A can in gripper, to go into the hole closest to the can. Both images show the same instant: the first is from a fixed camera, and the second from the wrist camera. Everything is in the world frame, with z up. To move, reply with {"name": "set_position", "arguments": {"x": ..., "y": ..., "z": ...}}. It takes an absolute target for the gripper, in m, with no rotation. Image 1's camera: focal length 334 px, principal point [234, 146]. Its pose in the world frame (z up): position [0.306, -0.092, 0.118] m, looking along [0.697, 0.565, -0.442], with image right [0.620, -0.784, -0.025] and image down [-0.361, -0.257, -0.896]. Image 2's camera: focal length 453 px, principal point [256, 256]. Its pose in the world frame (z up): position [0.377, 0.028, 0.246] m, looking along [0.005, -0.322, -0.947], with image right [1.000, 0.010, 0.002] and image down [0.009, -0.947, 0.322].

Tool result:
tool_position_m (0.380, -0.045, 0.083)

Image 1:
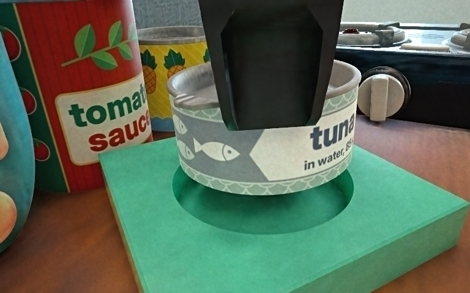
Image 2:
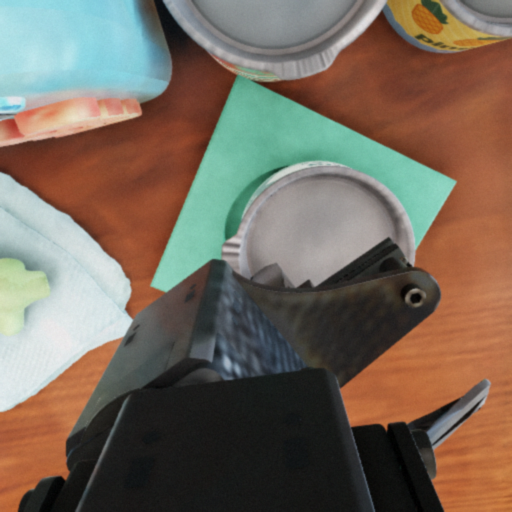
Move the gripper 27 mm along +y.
{"name": "set_position", "arguments": {"x": 0.380, "y": -0.018, "z": 0.083}}
